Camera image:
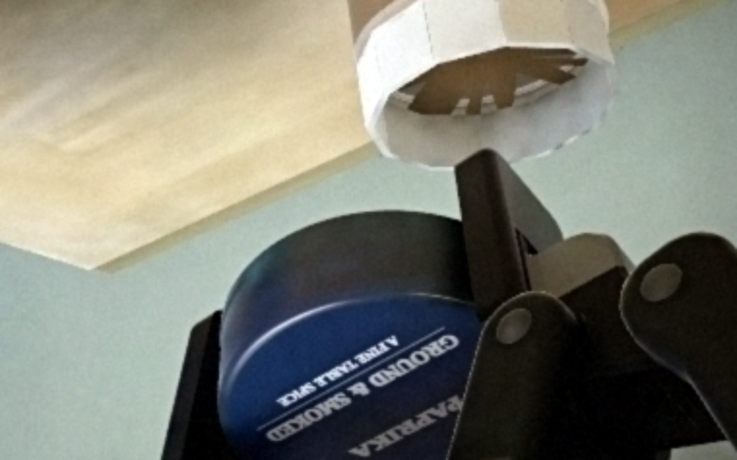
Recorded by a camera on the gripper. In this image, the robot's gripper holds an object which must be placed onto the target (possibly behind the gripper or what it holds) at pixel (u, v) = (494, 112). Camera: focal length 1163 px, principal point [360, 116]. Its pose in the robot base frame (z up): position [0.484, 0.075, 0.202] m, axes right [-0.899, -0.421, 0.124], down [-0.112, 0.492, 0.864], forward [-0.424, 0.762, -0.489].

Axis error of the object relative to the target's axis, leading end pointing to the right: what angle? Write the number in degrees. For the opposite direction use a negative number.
2

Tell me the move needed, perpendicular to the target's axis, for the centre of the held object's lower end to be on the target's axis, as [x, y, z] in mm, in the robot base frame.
[-23.5, -8.0, 0.0]

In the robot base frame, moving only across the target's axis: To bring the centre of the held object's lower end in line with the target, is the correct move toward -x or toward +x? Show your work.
Move to the right ≈ 24.1 mm, along [-0.84, -0.54, 0.00]
Move away from the viewer ≈ 5.9 mm, along [-0.54, 0.84, 0.00]
x: 24.1 × -0.84 + 5.9 × -0.54 = -23.4 mm
So: -x

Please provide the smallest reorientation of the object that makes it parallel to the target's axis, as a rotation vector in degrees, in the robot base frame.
[-19, -15, 0]

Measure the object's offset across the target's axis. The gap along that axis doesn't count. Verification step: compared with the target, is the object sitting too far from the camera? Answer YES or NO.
NO

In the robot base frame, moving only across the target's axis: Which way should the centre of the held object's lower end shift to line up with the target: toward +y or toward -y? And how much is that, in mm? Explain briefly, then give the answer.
Move to the right ≈ 24.1 mm, along [-0.84, -0.54, 0.00]
Move away from the viewer ≈ 5.9 mm, along [-0.54, 0.84, 0.00]
y: 24.1 × -0.54 + 5.9 × 0.84 = -8.1 mm
So: -y, 8.1 mm

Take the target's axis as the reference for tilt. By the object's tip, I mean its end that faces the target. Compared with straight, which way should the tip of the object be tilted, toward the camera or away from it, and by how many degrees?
Toward the camera, 24°

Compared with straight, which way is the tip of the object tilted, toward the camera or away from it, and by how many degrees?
Away from the camera, 24°

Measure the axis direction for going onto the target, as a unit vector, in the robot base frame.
[0.00, 0.00, -1.00]
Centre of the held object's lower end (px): [385, 332]
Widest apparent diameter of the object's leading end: 328 px
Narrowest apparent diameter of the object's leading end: 226 px
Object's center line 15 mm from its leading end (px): [390, 408]
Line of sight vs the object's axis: 48°
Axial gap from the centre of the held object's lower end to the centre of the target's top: 38.7 mm
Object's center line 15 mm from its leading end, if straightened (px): [399, 426]
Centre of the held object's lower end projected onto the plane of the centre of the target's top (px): [355, 119]
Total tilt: 24°
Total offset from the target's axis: 24.8 mm
